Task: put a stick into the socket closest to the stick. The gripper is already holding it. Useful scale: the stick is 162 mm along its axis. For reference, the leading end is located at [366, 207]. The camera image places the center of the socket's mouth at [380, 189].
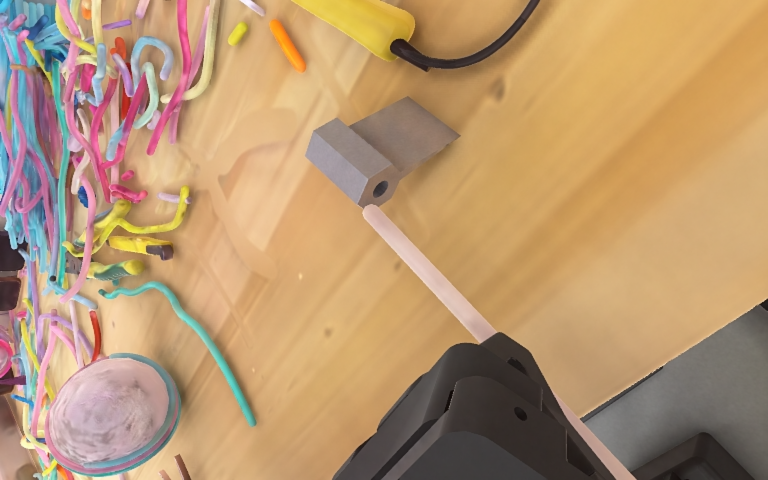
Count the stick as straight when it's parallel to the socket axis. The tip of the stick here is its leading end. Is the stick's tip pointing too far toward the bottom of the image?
No
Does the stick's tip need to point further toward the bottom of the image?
Yes
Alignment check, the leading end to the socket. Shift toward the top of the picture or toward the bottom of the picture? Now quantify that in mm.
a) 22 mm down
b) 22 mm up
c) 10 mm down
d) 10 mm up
d
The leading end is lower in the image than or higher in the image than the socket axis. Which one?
Lower
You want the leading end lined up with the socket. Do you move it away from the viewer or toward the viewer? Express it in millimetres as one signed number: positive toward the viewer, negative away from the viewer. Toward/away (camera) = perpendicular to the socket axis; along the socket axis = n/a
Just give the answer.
-6
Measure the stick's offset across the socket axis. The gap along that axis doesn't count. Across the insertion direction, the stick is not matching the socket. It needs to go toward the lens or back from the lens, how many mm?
Back from the lens, 6 mm.
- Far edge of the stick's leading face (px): [369, 209]
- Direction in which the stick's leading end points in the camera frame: [-0.62, -0.67, 0.41]
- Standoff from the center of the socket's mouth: 4 mm
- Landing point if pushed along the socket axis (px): [360, 201]
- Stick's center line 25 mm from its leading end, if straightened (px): [404, 243]
